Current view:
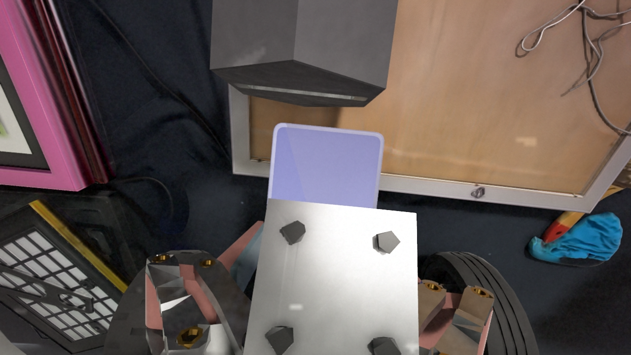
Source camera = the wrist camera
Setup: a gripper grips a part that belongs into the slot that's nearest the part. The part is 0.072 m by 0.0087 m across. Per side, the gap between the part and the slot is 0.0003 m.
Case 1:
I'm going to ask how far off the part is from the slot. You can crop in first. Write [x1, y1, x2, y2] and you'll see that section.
[200, 0, 510, 310]
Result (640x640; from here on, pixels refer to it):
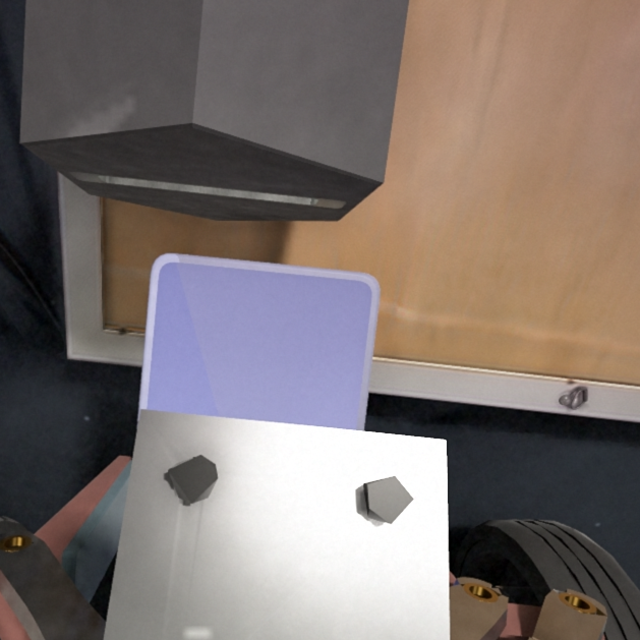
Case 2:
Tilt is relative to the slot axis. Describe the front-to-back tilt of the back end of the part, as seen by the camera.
Leaning toward the camera
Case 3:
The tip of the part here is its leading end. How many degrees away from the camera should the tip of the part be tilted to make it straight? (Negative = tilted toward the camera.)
-3.4°
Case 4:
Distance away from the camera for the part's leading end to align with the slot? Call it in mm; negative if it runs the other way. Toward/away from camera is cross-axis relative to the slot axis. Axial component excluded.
11.7
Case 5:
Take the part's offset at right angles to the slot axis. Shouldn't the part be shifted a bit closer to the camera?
No
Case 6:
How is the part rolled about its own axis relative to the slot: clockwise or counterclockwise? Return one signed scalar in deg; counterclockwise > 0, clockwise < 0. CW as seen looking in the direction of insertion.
1.0
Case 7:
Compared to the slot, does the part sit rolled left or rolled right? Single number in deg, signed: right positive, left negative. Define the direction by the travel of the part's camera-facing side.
-1.0
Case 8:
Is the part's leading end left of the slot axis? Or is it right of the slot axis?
right
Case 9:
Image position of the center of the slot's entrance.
[209, 190]
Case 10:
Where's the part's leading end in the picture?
[267, 264]
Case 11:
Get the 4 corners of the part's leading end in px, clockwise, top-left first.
[158, 251], [377, 273], [369, 276], [163, 255]
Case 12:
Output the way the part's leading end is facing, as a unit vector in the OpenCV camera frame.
[0.10, -0.99, -0.07]
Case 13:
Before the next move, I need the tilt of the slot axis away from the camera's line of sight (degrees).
77.5 degrees
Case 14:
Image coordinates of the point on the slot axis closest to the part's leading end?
[202, 260]
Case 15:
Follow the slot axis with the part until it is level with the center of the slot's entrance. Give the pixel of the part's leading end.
[275, 189]
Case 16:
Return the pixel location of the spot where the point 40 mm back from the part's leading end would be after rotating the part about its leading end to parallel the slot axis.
[253, 387]
